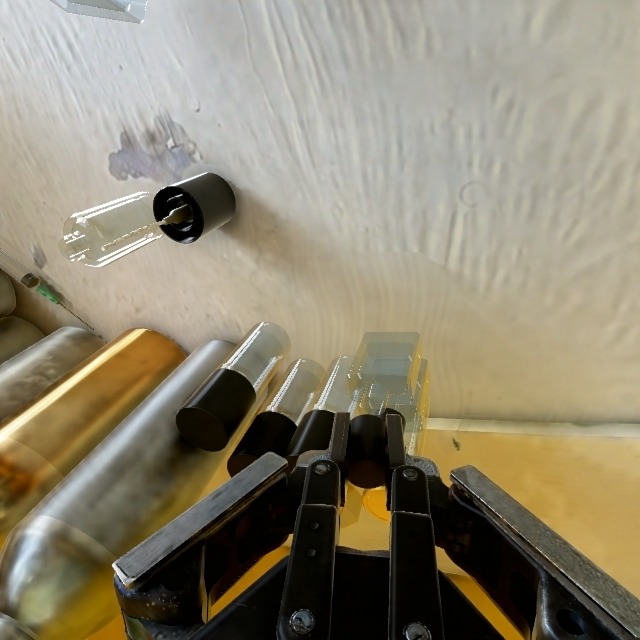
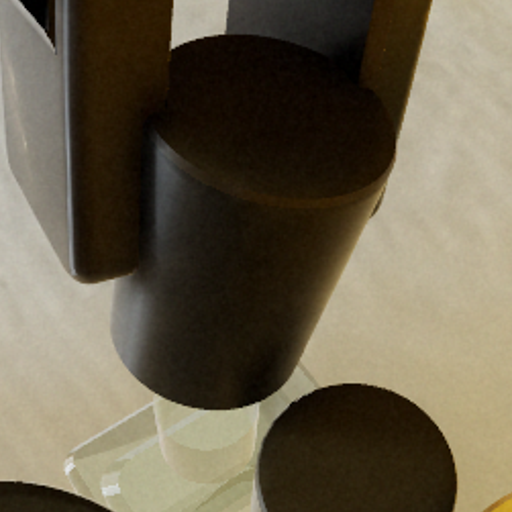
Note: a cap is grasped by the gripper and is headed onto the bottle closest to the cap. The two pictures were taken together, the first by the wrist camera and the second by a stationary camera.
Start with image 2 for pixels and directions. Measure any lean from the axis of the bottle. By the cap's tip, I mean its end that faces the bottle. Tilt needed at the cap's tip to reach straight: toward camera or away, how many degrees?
Away, 4°
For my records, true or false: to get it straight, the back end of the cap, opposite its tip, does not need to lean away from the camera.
True
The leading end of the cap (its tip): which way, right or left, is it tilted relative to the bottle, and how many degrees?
Left, 11°
